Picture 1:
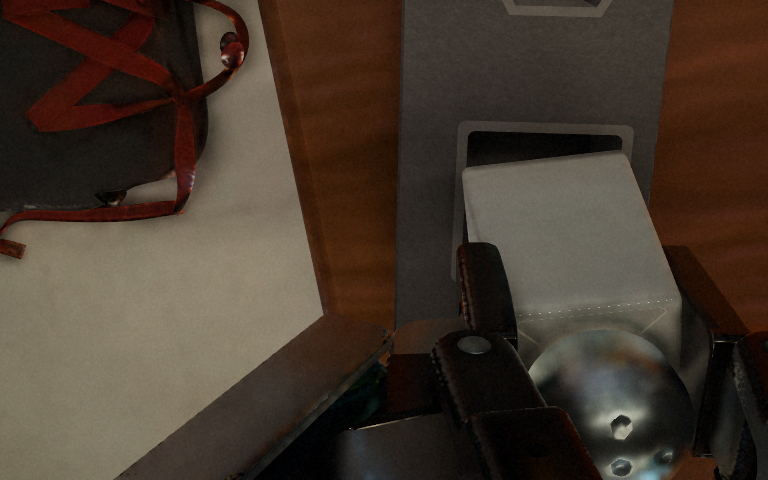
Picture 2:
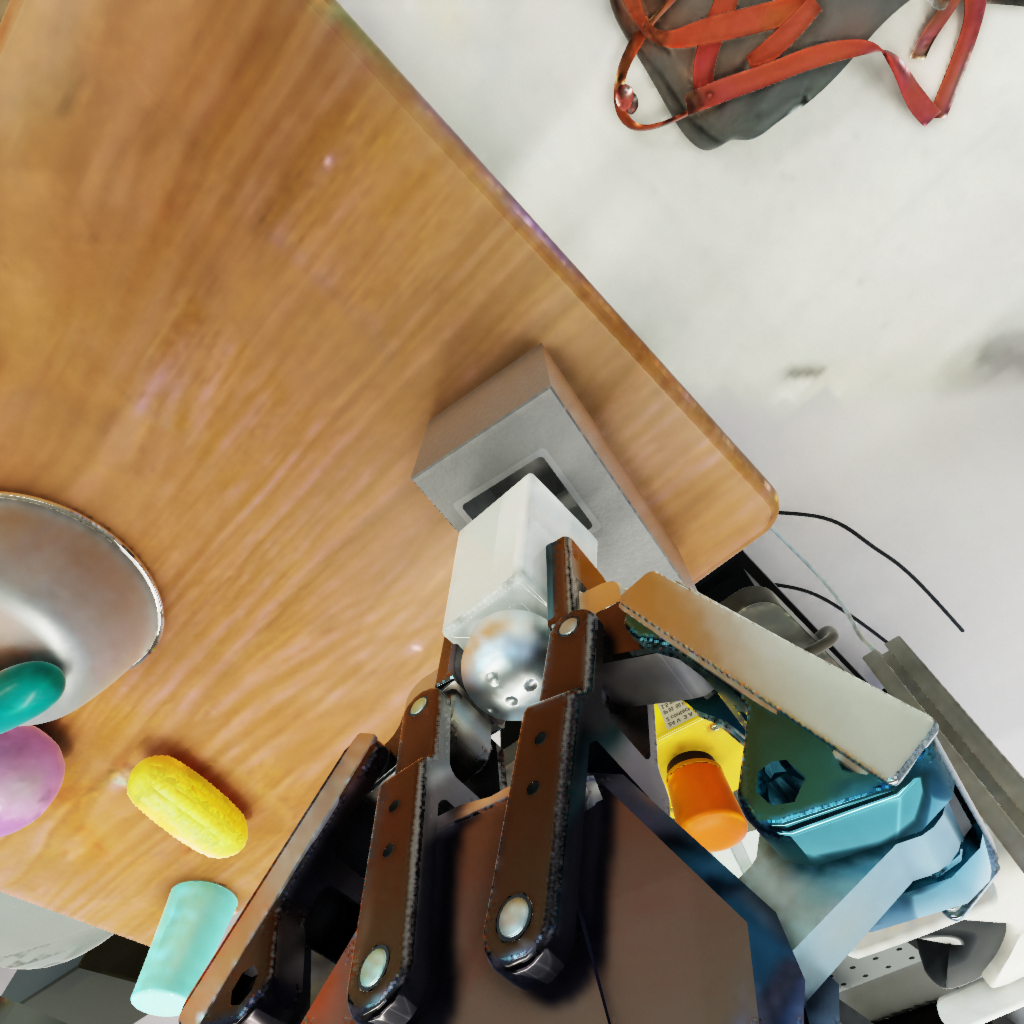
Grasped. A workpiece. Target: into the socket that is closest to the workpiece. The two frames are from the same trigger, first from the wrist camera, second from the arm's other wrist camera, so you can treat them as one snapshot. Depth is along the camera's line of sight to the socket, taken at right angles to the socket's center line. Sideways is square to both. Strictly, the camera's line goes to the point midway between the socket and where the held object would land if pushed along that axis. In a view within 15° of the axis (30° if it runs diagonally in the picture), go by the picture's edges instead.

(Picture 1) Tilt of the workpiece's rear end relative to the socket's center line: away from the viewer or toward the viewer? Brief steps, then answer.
Leading end at (546, 229)
50 mm back along its center line: (585, 355)
If it were straight, that would be at (581, 327)
The difference has a component of 28.8 px away from the viewer
At about 5.29 px/mm, that's 28.8 / 5.29 = 5.4 mm
Its rear end leans asin(5.4 / 50) = 6° that way, so its leading end points toward the viewer
Answer: away
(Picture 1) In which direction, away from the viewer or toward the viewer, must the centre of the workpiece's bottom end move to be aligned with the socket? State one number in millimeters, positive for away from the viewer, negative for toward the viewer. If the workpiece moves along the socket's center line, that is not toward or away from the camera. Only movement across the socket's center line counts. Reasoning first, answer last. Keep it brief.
Picture 1: leading end at (546, 229), socket at (539, 206)
Picture 2: leading end at (527, 536), socket at (528, 516)
Let g be the gap along the axis, d the offset away from picture 1's camera, and s the offset to the right in picture 1
s ≈ -0.2 mm
In picture 1 it looks 5.4 mm out along the axis: 0.32 g + 0.95 d = 5.4
In picture 2 it looks 6.9 mm out along the axis: 0.5 g - 0.51 d + 0.7 s = 6.9
Solving: g = 14.8 mm, d = 0.7 mm
Answer: -0.7
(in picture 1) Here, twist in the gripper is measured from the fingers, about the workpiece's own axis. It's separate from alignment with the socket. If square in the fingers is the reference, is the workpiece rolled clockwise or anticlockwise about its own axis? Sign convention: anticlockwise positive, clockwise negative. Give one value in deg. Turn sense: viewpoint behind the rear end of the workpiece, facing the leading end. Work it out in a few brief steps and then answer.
Across its leading end, its midline runs from (468, 238) to (626, 221)
Square in the fingers, that would run from (468, 229) to (626, 230)
So it's rolled about 7° anticlockwise
Answer: 7
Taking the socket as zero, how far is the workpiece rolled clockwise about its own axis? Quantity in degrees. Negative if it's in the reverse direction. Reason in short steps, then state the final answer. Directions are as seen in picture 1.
Across its leading end, its midline runs from (468, 238) to (626, 221)
Matched to the socket, that would run from (468, 227) to (625, 232)
So it's rolled about 9° anticlockwise
Answer: -9
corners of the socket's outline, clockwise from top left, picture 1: (468, 130), (623, 135), (607, 278), (460, 273)
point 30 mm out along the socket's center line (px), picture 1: (555, 250)
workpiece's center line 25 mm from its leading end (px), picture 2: (523, 574)
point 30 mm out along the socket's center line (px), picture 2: (531, 562)
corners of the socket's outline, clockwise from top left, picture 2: (460, 506), (541, 455), (594, 526), (515, 571)
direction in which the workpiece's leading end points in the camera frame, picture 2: [0.07, -0.43, 0.90]
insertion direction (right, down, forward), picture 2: [-0.01, -0.50, 0.87]
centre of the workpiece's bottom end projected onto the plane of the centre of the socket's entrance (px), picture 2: (526, 515)
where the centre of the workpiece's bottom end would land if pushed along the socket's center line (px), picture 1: (539, 209)
